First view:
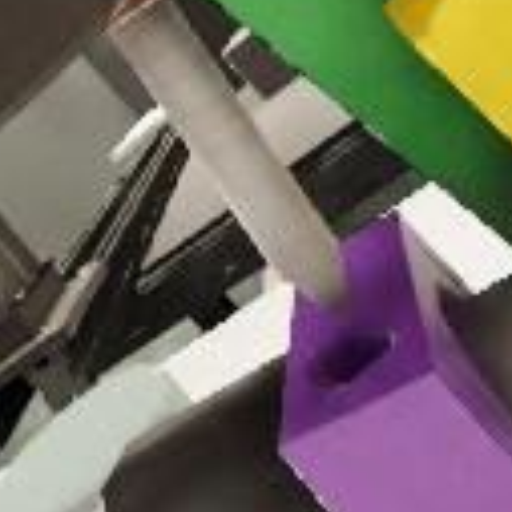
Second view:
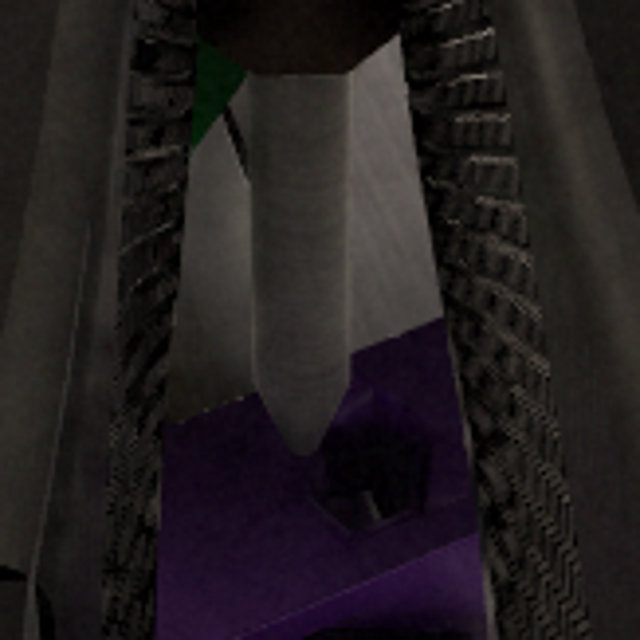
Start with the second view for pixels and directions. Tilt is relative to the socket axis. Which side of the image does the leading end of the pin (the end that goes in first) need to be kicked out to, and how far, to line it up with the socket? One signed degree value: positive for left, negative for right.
-10°
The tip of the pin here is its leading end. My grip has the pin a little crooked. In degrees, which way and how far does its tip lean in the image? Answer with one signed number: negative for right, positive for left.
10°
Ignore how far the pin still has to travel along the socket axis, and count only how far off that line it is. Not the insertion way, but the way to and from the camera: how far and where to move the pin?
1.0 mm closer to the camera
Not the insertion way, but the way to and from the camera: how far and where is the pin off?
1.0 mm too far from the camera
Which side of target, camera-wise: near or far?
Far.
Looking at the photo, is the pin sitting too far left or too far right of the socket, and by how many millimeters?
Too far left, 3.2 mm
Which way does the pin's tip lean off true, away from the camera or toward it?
Toward
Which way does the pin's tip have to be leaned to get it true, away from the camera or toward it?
Away
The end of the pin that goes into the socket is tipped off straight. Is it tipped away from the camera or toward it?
toward
